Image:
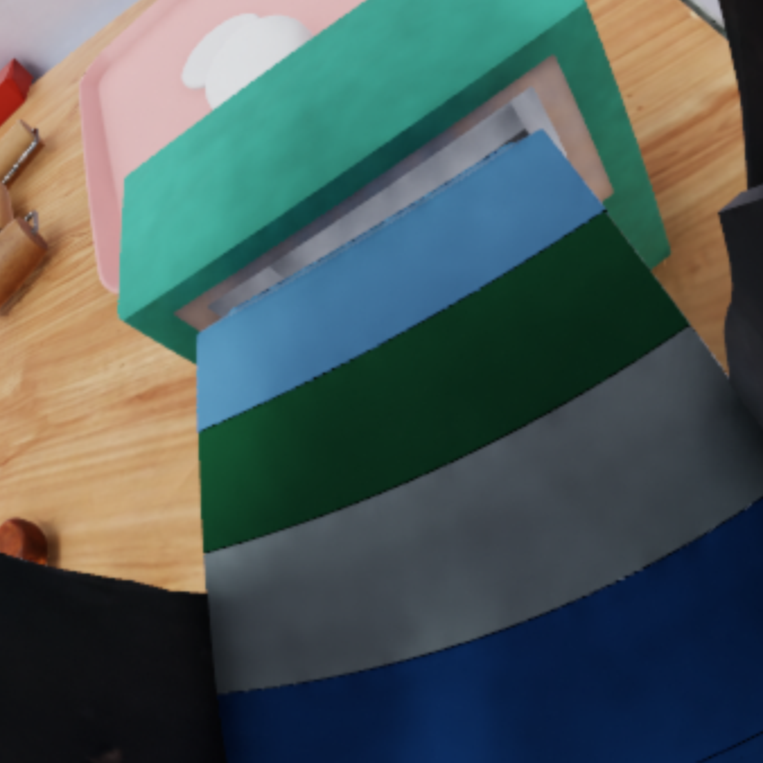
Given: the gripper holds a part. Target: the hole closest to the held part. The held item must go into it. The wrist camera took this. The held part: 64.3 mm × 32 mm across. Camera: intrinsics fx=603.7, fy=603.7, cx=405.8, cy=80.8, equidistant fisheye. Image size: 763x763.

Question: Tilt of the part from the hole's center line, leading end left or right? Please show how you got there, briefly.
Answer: Leading end at (402, 276)
50 mm back along its center line: (497, 550)
If it were straight, that would be at (534, 542)
The difference has a component of 35.0 px left
At about 8.22 px/mm, that's 35.0 / 8.22 = 4.3 mm
Its back end leans asin(4.3 / 50) = 5° that way, so its leading end points right
Answer: Right
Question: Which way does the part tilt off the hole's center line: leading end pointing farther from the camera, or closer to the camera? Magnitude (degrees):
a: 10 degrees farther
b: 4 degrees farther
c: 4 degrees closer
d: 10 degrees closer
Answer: b
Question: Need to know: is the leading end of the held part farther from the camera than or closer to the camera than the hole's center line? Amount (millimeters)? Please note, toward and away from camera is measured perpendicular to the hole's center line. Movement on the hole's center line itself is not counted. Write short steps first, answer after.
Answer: Leading end at (402, 276), hole at (411, 256)
Gap along the axis ≈ 6.3 mm
Pushed straight in, it lands at (391, 251)
Its miss has a component of 13.0 px closer to the camera
Scale that way ≈ 3.6 px/mm
Offset = 13.0 / 3.6 = 3.6 mm
Answer: Closer, 3.6 mm
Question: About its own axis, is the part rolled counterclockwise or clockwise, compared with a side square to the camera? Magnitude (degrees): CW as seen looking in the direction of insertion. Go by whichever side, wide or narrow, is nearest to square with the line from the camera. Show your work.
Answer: Across its leading end, its midline runs from (265, 351) to (553, 183)
Square to the camera, that would run from (238, 322) to (563, 220)
So it's rolled about 19° counterclockwise
Answer: Counterclockwise, 19 degrees
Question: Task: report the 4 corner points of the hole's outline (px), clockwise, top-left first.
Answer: (206, 306), (532, 85), (589, 201), (319, 377)
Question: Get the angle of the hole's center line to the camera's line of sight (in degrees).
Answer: 50 degrees
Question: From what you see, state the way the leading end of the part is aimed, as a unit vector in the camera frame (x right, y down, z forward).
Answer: [-0.23, -0.45, 0.86]
